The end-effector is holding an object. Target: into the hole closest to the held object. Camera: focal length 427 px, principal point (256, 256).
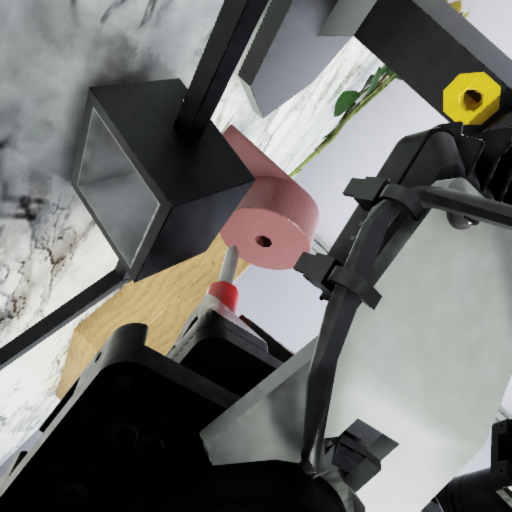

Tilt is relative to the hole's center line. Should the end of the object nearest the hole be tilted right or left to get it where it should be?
right
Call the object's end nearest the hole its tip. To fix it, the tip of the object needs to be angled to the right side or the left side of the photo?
It needs to be angled to the right side.
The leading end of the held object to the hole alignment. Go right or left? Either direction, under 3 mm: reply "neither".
Right
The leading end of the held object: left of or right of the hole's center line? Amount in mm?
14.1 mm left
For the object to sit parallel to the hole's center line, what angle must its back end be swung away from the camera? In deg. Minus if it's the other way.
16.9
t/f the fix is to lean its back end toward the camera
false
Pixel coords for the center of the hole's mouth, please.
(263, 241)
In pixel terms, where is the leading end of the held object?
(234, 247)
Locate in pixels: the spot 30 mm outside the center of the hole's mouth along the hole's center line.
(247, 283)
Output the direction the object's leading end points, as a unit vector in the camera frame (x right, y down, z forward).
[0.11, -0.63, 0.77]
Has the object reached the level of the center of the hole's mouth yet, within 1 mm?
No
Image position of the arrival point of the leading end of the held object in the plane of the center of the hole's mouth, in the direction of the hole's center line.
(240, 233)
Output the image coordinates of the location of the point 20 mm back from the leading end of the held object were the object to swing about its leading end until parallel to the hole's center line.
(221, 275)
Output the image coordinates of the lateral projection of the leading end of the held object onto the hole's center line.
(258, 255)
